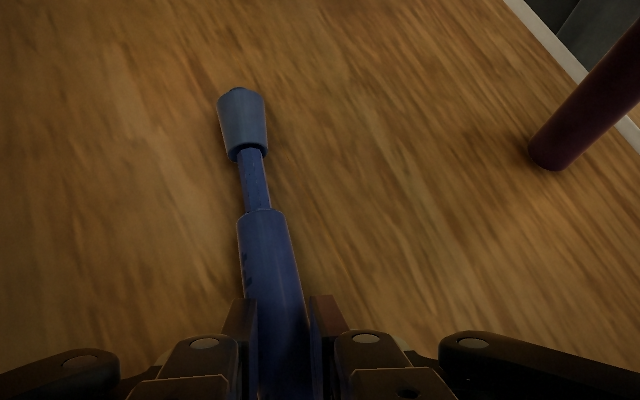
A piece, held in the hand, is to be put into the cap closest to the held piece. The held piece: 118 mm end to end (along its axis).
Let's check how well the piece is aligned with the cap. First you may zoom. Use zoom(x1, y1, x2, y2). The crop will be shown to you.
zoom(180, 120, 310, 250)
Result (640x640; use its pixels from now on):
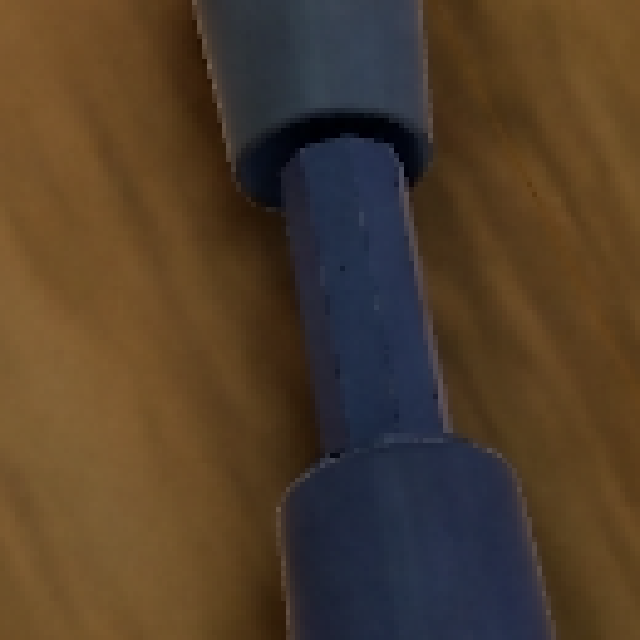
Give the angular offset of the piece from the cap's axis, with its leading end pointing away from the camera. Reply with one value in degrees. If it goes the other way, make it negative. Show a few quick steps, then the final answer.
If it were straight, the piece would be seen about 57° from end-on
It's seen about 56° from end-on
Its back end leans 57 - 56 = 1° towards the camera, so its leading end points away from the camera
Answer: 1
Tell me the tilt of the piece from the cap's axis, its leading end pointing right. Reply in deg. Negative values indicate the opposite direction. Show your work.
Leading end at (341, 170)
30 mm back along its center line: (405, 540)
If it were straight, that would be at (401, 544)
The difference has a component of 4.6 px right
At about 15.04 px/mm, that's 4.6 / 15.04 = 0.3 mm
Its back end leans asin(0.3 / 30) = 1° that way, so its leading end points left
Answer: -1
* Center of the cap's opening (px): (335, 166)
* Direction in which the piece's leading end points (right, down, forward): [-0.21, -0.87, 0.44]
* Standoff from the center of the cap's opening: 1.5 mm
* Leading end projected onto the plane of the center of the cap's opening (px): (338, 154)
